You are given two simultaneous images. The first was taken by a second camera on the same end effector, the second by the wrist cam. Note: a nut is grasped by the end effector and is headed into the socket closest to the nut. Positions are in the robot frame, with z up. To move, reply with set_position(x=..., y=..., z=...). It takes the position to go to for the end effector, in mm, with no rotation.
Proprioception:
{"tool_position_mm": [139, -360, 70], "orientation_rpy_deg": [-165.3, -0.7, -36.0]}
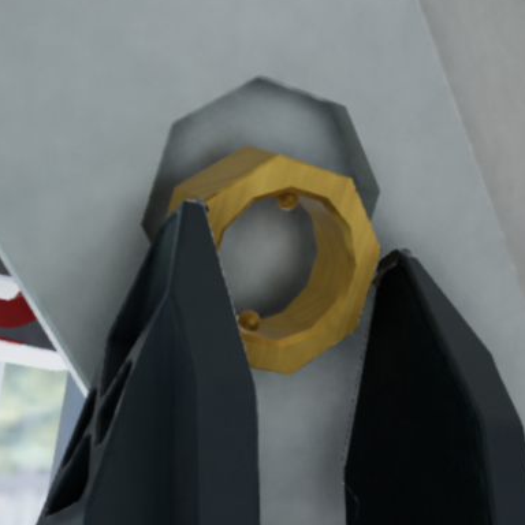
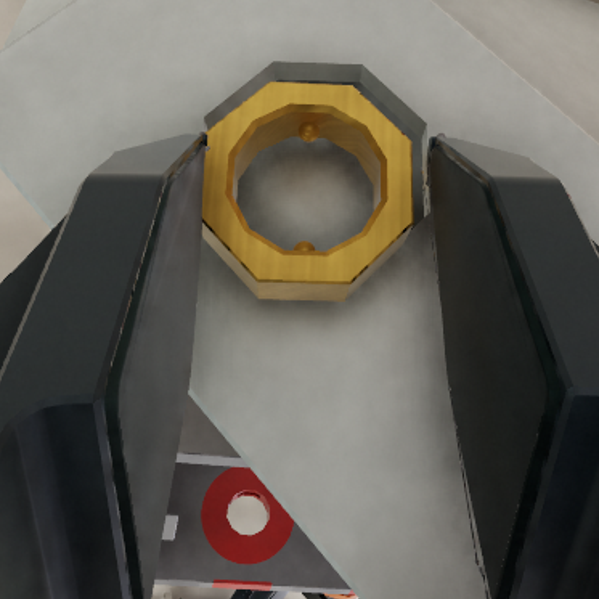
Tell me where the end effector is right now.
[139, -360, 70]
